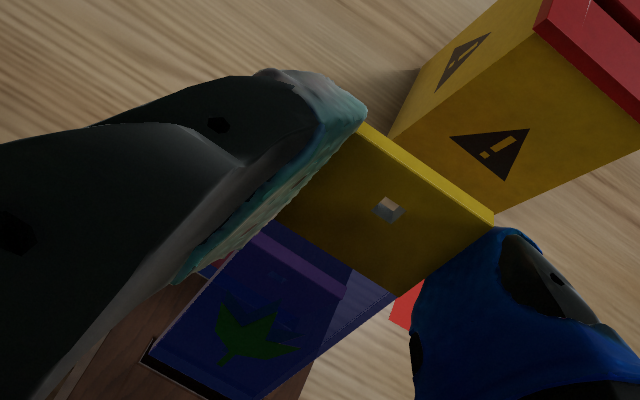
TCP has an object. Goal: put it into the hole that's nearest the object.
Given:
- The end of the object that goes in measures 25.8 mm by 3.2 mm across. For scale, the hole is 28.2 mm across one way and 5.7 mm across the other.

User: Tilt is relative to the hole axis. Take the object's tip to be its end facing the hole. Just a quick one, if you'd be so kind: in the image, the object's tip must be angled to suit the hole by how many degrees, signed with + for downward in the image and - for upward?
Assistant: -14°
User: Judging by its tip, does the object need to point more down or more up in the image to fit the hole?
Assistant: up
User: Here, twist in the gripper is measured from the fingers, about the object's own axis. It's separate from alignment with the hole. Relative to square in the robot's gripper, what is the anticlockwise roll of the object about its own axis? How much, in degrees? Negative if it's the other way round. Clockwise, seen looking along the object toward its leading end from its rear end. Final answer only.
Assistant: 0
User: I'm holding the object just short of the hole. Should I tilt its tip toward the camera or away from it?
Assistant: Away from the camera.
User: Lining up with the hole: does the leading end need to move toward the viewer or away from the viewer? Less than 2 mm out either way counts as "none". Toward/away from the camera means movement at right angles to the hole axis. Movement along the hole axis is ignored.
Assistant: none
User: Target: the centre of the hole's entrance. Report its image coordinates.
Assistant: (202, 380)
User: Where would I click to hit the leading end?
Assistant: (201, 376)
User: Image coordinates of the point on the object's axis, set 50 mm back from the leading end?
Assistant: (325, 263)
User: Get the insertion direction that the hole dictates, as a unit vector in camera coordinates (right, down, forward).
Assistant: [-0.46, 0.34, 0.82]
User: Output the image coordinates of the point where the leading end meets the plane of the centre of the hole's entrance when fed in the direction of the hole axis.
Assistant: (199, 377)
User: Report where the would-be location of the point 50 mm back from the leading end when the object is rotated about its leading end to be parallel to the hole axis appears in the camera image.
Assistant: (298, 346)
